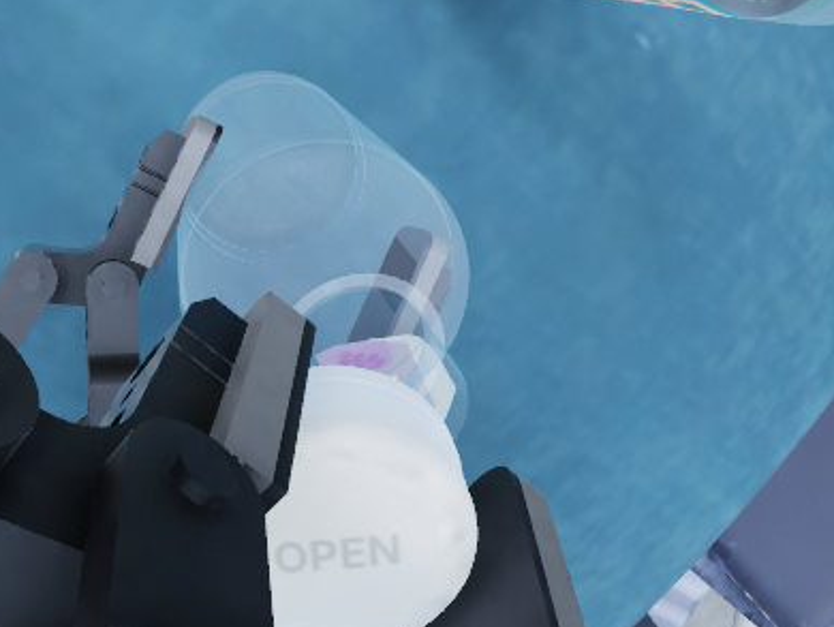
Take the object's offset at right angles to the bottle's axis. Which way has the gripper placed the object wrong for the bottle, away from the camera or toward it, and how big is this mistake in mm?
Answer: Toward the camera, 4.8 mm.
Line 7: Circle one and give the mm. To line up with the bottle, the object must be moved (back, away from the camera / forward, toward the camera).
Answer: Back, away from the camera, 4.8 mm
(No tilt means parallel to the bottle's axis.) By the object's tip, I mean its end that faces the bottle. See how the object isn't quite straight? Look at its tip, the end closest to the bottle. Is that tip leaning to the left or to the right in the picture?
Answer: Right
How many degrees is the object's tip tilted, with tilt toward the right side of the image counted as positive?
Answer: 6°
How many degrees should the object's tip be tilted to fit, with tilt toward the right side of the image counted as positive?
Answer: -6°
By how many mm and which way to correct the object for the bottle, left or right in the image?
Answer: 11.0 mm right
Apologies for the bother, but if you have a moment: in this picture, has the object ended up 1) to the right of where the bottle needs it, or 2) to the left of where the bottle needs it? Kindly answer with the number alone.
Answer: 2
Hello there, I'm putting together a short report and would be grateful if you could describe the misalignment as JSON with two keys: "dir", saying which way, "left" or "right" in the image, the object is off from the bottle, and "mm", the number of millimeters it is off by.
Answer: {"dir": "left", "mm": 11.0}
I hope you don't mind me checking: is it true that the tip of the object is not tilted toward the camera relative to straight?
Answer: Yes
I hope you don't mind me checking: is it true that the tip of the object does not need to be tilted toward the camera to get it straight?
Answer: No
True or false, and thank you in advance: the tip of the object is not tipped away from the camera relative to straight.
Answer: False
